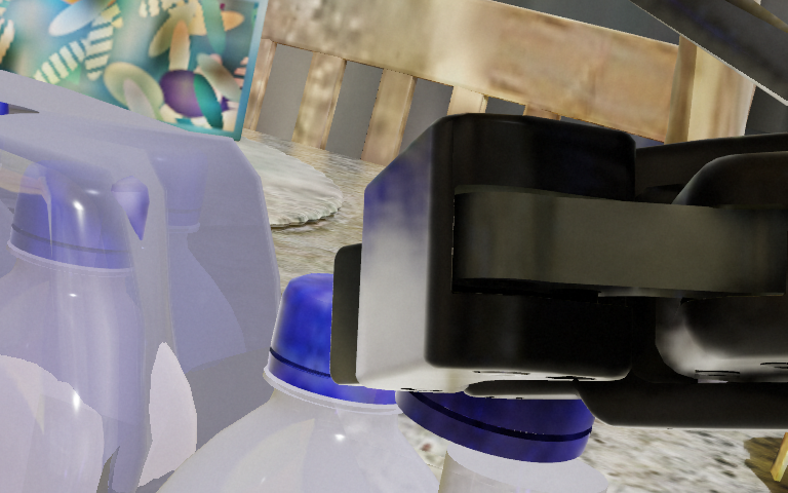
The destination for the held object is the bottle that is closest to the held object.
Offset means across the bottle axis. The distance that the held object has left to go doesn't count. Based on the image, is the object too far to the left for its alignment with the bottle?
Yes

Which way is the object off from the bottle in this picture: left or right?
left

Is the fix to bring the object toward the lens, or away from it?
Away from the lens, 5 mm.

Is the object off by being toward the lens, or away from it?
Toward the lens, 5 mm.

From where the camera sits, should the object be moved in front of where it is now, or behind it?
behind

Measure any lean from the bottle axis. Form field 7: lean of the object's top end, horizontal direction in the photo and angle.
Right, 3°

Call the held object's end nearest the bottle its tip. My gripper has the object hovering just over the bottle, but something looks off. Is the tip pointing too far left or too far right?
Too far left.

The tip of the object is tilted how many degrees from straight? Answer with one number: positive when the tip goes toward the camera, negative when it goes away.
-5°
